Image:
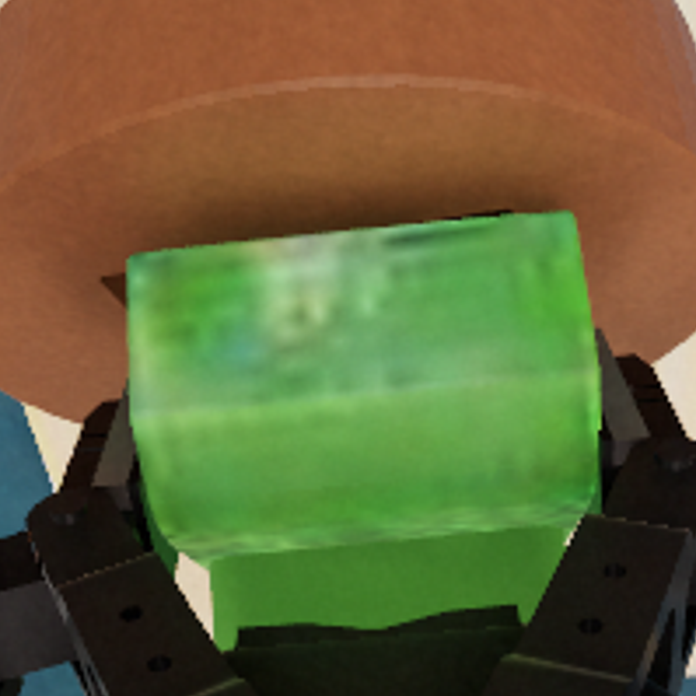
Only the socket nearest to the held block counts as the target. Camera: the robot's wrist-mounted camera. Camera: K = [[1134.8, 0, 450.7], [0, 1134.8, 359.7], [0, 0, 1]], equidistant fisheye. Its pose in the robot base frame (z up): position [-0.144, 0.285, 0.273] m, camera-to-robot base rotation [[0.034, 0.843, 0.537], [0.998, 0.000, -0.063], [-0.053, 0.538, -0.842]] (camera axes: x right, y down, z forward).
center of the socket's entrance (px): [342, 324]
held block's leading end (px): [361, 307]
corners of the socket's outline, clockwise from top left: [96, 277], [512, 207], [538, 363], [221, 409]
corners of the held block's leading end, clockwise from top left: [125, 251], [575, 207], [538, 349], [206, 382]
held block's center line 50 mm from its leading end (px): [390, 618]
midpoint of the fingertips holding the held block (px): [370, 402]
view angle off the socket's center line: 66°
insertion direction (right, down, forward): [-0.11, -0.92, 0.38]
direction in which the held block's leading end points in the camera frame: [-0.11, -0.94, 0.31]
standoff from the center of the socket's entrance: 3 mm

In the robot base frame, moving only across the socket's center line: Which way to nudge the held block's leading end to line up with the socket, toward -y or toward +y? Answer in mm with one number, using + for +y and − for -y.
-5

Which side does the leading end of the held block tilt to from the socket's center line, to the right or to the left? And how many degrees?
0°

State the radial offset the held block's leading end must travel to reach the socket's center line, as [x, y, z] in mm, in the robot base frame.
[10.3, -4.8, -6.6]

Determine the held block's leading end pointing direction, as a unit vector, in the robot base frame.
[-0.63, -0.13, -0.77]

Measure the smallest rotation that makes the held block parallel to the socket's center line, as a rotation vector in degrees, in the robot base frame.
[0, -4, 0]

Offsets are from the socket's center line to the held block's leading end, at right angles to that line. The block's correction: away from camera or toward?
Away from the camera.

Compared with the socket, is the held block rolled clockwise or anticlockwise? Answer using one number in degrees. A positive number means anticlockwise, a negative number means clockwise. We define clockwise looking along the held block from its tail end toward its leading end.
-8

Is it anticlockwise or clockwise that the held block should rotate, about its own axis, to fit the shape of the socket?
anticlockwise

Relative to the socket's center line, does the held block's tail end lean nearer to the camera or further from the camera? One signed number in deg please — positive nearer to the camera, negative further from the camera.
-4
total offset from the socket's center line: 13 mm
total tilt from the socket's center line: 4°
